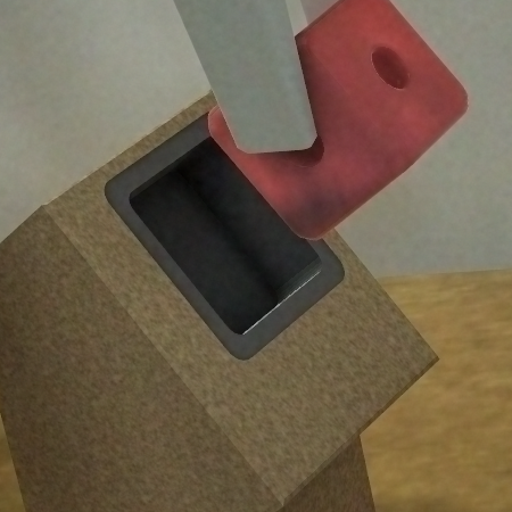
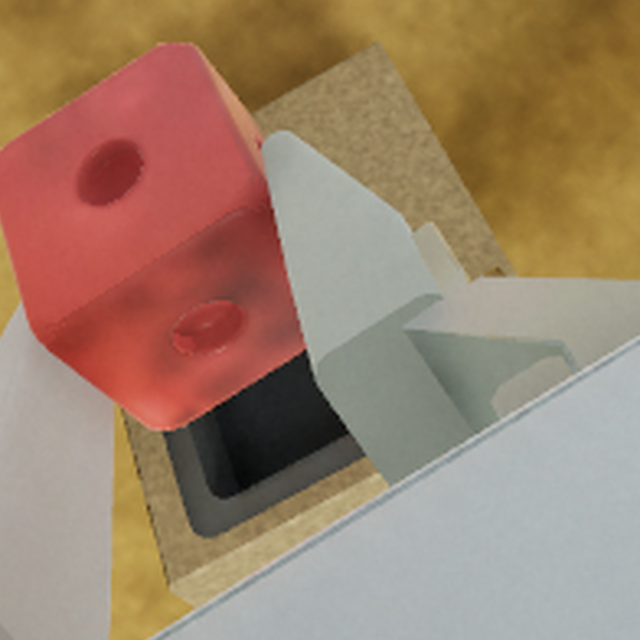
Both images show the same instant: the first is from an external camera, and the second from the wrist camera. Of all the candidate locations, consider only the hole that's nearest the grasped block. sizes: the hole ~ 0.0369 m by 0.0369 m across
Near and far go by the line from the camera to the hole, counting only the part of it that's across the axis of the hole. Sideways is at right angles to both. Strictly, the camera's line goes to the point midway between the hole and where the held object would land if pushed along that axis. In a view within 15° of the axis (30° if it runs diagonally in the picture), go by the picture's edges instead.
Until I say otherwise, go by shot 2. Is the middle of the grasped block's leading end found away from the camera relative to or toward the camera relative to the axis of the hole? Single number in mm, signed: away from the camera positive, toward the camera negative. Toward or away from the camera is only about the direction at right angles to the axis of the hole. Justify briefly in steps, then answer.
Shot 2: leading end at (226, 292), hole at (282, 350)
Shot 1: leading end at (286, 155), hole at (227, 232)
Let g be the gap along the axis, d the offset away from shot 2's camera, and s the offset to the right in shot 2
s ≈ -0.4 mm
In shot 2 it looks 11.2 mm out along the axis: 0.58 g + 0.82 d = 11.2
In shot 1 it looks -4.3 mm across the axis (down is positive): 0.96 d + 0.28 s = -4.3
Solving: g = 25.5 mm, d = -4.4 mm
=> -4.4
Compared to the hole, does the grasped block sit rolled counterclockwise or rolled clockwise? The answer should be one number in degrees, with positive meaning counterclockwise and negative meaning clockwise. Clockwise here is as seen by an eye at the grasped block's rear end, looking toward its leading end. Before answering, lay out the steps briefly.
Across its leading end, its midline runs from (131, 352) to (322, 231)
Matched to the hole, that would run from (130, 348) to (324, 236)
So it's rolled about 3° counterclockwise
=> 3
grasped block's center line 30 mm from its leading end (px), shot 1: (381, 75)
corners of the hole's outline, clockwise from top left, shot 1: (123, 197), (217, 130), (327, 265), (237, 339)
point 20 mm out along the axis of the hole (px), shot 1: (285, 184)
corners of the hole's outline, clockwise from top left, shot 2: (154, 316), (343, 210), (429, 389), (214, 506)
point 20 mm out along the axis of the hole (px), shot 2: (229, 291)
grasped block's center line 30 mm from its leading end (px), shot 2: (120, 183)
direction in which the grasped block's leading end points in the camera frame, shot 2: [0.42, 0.57, 0.70]
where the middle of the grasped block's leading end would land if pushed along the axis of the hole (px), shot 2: (295, 368)
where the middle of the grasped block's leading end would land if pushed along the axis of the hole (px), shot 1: (212, 218)
